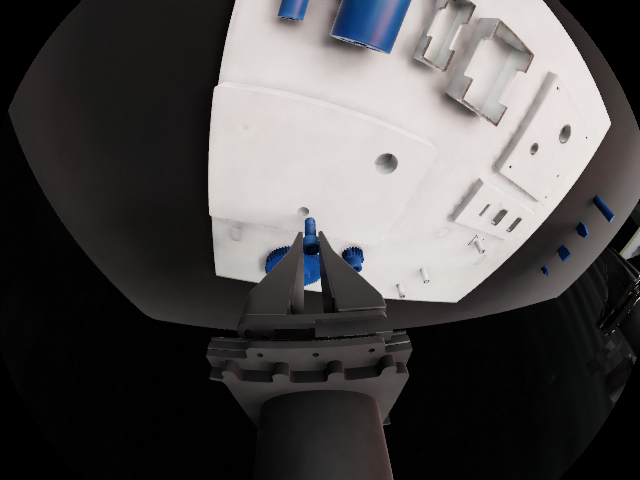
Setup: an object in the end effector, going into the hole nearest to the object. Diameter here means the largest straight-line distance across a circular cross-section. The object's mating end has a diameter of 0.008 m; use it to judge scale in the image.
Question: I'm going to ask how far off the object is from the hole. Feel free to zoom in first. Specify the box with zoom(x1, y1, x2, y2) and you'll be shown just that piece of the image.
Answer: zoom(260, 180, 360, 280)
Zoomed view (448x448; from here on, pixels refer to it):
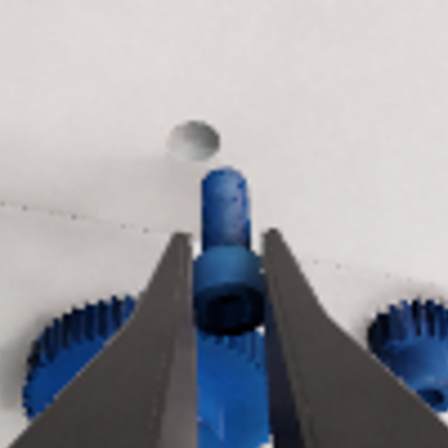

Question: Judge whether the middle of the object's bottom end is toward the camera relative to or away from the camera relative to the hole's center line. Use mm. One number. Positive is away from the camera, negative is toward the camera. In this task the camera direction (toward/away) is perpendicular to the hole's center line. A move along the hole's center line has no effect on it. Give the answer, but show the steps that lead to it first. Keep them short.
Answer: Leading end at (224, 185), hole at (193, 142)
Gap along the axis ≈ 9.2 mm
Pushed straight in, it lands at (224, 149)
Its miss has a component of 6.2 px away from the camera
Scale that way ≈ 4.4 px/mm
Offset = 6.2 / 4.4 = 1.4 mm
=> 1.4

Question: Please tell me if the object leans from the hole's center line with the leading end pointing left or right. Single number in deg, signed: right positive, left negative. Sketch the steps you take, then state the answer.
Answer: Leading end at (224, 185)
20 mm back along its center line: (227, 272)
If it were straight, that would be at (223, 273)
The difference has a component of 3.7 px right
At about 6.51 px/mm, that's 3.7 / 6.51 = 0.6 mm
Its rear end leans asin(0.6 / 20) = 2° that way, so its leading end points left
=> -2

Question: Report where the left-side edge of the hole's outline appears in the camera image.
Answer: (167, 141)

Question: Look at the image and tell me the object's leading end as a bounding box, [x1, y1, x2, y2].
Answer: [200, 166, 248, 203]

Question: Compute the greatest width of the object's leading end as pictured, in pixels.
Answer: 49 px

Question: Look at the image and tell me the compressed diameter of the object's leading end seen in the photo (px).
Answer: 36 px

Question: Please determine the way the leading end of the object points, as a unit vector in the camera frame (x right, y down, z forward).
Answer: [-0.05, -0.72, 0.69]

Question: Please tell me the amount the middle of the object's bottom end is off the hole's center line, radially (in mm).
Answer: 5.5 mm
